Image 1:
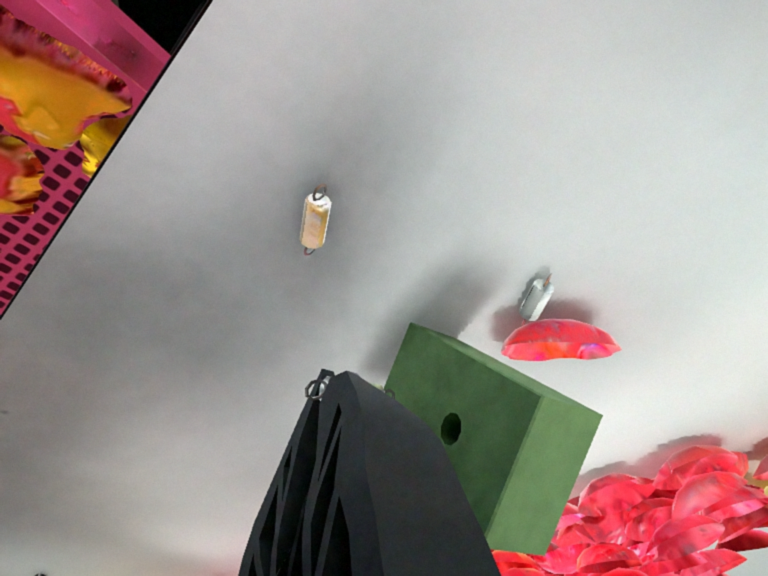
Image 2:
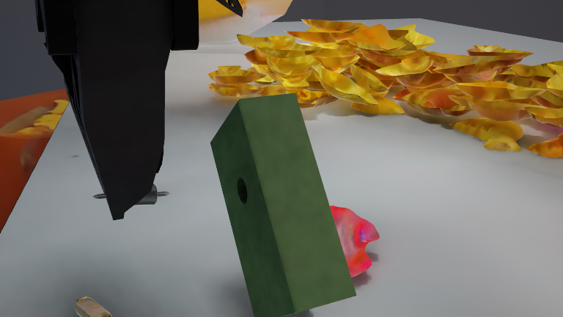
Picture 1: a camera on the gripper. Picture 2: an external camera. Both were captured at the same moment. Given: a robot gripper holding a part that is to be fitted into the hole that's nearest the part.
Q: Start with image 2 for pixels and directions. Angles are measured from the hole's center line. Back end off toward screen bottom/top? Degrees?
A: Toward screen top, 7°

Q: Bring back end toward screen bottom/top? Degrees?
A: Toward screen bottom, 7°

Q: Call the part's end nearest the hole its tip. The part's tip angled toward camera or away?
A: away

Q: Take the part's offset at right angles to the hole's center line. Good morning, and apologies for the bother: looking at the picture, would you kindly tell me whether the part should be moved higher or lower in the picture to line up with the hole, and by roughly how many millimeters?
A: Lower, by 3.4 mm

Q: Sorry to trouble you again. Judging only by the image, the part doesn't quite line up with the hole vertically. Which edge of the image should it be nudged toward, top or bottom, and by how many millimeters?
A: Bottom, 3.4 mm

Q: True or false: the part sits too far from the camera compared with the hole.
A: True

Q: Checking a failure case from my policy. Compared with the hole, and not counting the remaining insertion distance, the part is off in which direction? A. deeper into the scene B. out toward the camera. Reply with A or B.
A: A

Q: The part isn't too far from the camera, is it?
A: Yes, it is.
